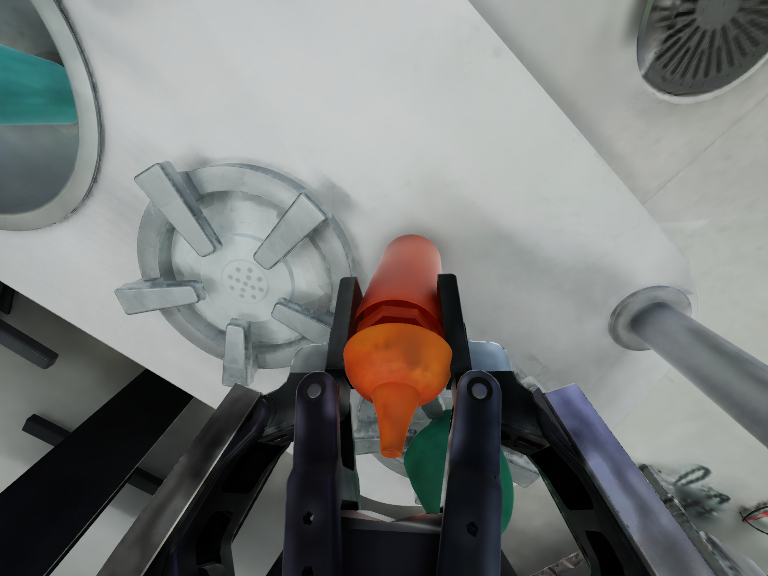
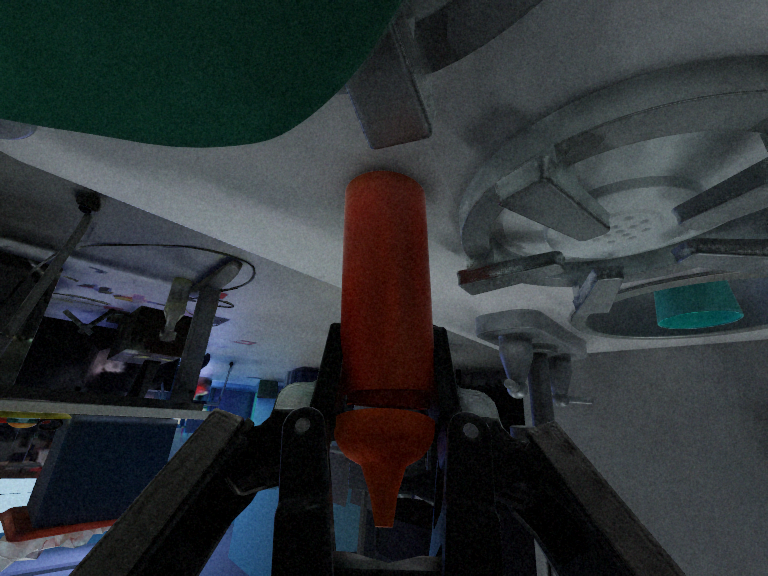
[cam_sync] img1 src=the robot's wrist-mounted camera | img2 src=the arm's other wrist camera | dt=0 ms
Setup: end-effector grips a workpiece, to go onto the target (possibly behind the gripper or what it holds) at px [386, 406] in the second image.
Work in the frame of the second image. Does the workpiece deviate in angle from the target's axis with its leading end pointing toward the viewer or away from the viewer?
away
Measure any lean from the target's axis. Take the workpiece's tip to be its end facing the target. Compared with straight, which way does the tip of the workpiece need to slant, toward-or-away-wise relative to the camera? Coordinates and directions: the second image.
Toward the camera
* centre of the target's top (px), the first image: (396, 348)
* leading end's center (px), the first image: (397, 359)
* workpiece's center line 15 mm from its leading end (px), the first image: (397, 402)
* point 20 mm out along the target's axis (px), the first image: (394, 390)
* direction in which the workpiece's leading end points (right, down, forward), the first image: [0.05, -0.64, 0.77]
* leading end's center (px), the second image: (384, 423)
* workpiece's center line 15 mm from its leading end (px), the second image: (381, 472)
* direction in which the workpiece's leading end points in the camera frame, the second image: [0.05, -0.80, 0.60]
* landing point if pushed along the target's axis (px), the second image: (385, 406)
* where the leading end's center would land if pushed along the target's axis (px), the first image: (398, 349)
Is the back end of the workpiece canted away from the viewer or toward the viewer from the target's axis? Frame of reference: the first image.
away
